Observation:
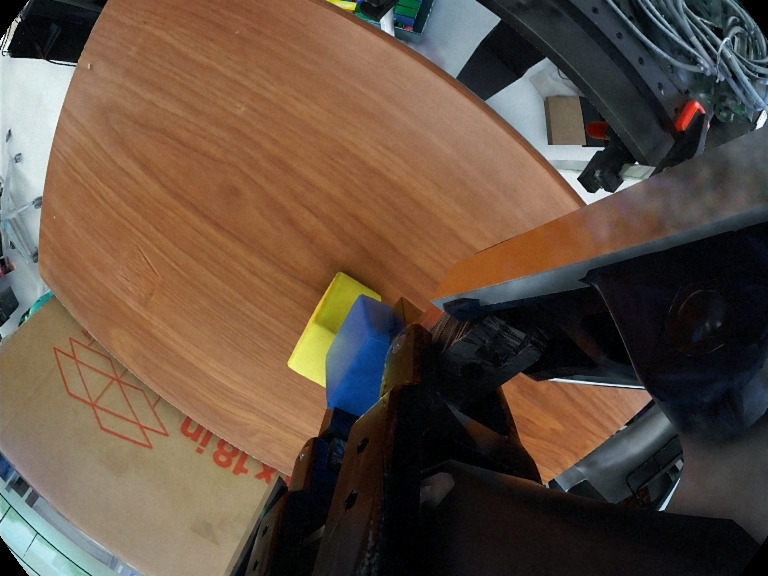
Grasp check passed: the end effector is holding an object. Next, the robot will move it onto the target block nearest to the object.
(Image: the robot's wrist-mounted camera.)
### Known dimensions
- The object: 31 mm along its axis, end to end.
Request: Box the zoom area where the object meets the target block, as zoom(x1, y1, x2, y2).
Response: zoom(230, 110, 590, 470)
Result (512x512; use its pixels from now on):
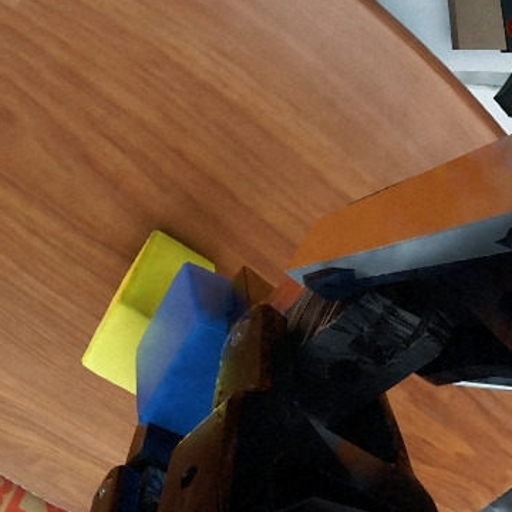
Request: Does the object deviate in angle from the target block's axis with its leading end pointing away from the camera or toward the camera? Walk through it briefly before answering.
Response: Leading end at x=207, y=326
10 mm back along its center line: x=213, y=346
If it were straight, that would be at x=205, y=348
The difference has a component of 2.9 px toward the camera
At about 3.25 px/mm, that's 2.9 / 3.25 = 0.9 mm
Its tail end leans asin(0.9 / 10) = 5° that way, so its leading end points away from the camera
So: away
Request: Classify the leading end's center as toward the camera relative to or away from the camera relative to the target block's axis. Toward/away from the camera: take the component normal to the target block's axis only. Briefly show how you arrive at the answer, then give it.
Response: Leading end at x=207, y=326, target block at x=138, y=359
Gap along the axis ≈ 4.4 mm
Pushed straight on, it lands at x=209, y=318
Its miss has a component of 57.2 px toward the camera
Scale that way ≈ 2.8 px/mm
Offset = 57.2 / 2.8 = 20.4 mm
So: toward
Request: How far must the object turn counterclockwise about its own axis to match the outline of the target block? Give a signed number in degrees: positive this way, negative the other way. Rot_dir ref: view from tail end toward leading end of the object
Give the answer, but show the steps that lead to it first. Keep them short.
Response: Across its leading end, its midline runs from x=157, y=305 to x=254, y=345
Matched to the target block, that would run from x=158, y=303 to x=253, y=347
So it's rolled about 3° counterclockwise
So: -3
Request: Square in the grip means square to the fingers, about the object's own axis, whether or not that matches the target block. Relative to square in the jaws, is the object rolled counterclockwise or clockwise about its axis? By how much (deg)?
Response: counterclockwise, 8°
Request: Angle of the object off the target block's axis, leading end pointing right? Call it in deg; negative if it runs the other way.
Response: -12
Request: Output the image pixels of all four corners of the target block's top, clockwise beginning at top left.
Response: x=116, y=300, x=205, y=350, x=158, y=408, x=78, y=366
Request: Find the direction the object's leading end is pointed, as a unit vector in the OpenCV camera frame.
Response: [-0.17, -0.36, 0.92]
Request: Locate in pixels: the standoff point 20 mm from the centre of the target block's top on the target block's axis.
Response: x=124, y=403
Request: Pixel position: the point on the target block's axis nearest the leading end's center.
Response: x=135, y=368
